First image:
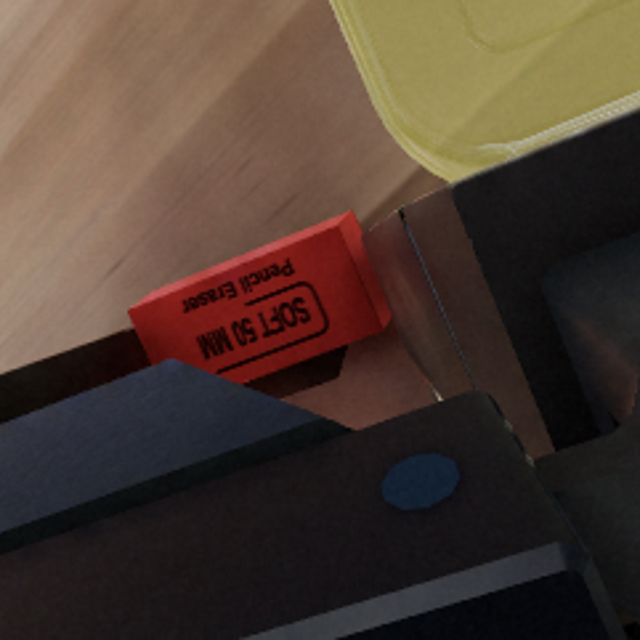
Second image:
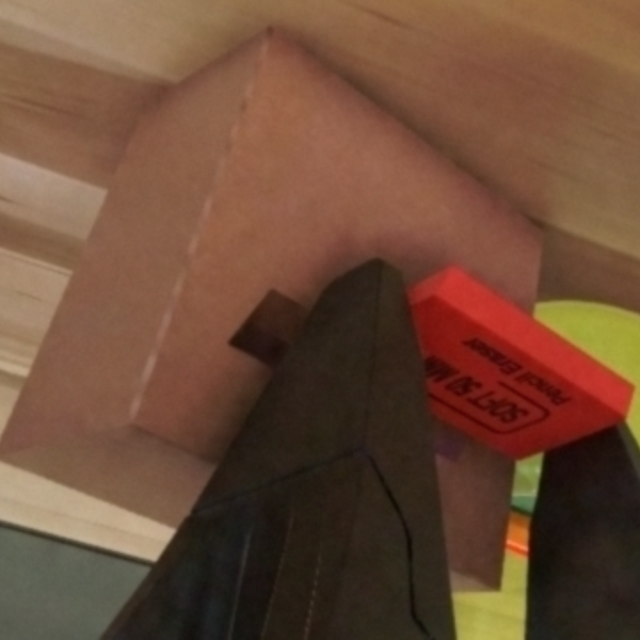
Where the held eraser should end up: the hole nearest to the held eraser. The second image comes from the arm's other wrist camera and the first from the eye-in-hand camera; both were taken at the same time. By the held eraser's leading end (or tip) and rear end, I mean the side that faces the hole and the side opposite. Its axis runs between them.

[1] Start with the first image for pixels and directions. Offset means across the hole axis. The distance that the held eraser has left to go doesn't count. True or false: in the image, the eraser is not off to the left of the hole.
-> True
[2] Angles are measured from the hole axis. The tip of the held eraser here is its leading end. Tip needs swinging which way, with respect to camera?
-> Away from the camera.
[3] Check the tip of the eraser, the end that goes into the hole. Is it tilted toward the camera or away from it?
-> Toward the camera
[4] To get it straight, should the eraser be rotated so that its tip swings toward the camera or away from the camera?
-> Away from the camera
